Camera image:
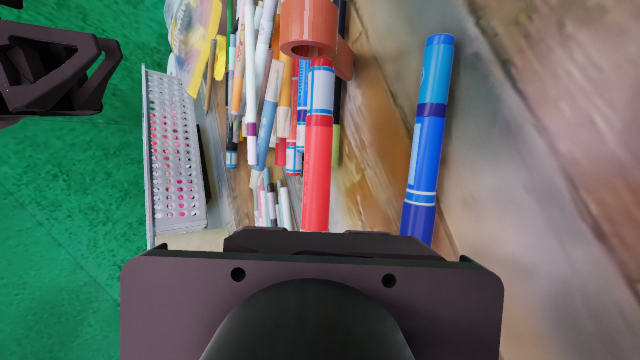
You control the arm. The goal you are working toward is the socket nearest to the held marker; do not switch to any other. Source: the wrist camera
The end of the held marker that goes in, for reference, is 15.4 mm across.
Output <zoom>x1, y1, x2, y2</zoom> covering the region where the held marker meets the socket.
<zoom>260, 20, 380, 140</zoom>
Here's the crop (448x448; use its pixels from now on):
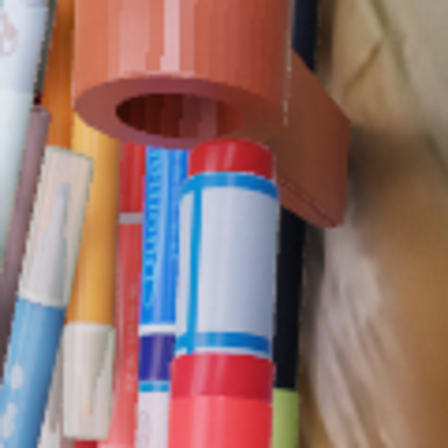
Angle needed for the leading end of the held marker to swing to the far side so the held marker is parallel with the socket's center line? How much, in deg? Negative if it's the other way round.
-4
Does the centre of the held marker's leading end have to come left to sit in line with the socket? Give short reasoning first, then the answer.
Leading end at (232, 152), socket at (179, 117)
Gap along the axis ≈ 4.3 mm
Pushed straight in, it lands at (233, 124)
Its miss has a component of 54.1 px right
Scale that way ≈ 6.36 px/mm
Offset = 54.1 / 6.36 = 8.5 mm
Final answer: Yes
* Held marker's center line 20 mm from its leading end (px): (226, 280)
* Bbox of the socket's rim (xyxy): [115, 92, 243, 138]
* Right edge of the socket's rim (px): (244, 121)
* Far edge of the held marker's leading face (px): (230, 168)
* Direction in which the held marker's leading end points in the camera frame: [0.04, -1.00, -0.04]
